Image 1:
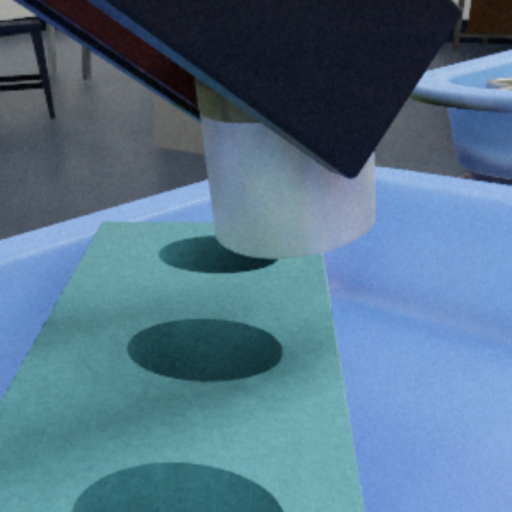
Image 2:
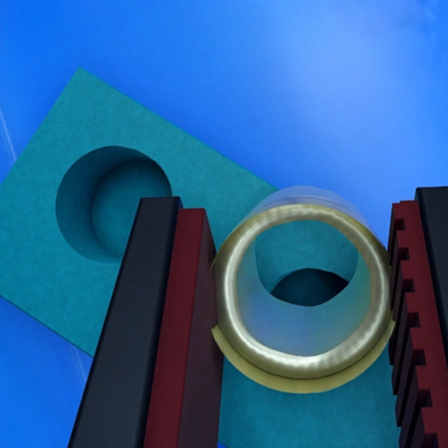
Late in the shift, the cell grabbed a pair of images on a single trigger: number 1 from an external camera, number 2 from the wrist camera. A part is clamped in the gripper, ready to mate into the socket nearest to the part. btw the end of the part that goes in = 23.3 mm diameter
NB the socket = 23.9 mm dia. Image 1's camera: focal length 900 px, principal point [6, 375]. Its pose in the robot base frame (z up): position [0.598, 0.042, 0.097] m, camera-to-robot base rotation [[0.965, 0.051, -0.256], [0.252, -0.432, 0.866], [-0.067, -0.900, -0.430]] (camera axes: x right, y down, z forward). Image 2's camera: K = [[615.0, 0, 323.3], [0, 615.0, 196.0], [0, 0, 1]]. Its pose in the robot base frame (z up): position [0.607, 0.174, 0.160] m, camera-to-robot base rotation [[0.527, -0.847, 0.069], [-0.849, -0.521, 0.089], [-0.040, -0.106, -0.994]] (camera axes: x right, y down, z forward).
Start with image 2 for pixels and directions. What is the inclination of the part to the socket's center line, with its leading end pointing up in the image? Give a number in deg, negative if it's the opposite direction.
+11
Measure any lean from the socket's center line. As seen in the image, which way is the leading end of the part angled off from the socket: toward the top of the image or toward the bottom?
top
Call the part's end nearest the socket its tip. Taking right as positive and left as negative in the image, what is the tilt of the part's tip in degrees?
-3°
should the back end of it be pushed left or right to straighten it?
left
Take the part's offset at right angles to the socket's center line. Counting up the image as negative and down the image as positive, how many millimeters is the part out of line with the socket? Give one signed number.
-14 mm
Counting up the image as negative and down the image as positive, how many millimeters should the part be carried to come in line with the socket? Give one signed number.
+14 mm
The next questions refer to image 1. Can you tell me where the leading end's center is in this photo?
[293, 223]
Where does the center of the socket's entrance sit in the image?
[204, 347]
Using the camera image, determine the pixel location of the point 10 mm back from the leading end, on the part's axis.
[289, 161]
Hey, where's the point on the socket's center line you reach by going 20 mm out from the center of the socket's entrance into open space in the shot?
[208, 223]
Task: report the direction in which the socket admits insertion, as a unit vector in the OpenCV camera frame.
[0.07, 0.90, 0.43]
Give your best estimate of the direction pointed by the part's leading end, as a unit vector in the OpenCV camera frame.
[0.23, 0.83, 0.51]
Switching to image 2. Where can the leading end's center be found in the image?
[306, 254]
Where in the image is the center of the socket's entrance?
[311, 329]
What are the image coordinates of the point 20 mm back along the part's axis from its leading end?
[303, 281]
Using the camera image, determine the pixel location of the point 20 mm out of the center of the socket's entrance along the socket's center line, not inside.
[303, 343]
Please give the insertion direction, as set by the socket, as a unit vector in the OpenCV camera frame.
[0.04, 0.11, 0.99]
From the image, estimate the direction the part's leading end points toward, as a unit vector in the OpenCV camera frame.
[-0.01, -0.09, 1.00]
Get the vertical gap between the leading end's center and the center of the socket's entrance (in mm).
18
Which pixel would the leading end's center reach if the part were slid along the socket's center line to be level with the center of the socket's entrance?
[312, 255]
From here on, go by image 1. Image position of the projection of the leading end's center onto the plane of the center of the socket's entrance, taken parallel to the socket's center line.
[285, 332]
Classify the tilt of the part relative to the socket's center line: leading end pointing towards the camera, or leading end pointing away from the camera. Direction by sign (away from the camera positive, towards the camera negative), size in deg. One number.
+8
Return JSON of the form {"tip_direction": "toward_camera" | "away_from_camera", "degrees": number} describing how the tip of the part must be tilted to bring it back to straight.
{"tip_direction": "toward_camera", "degrees": 8}
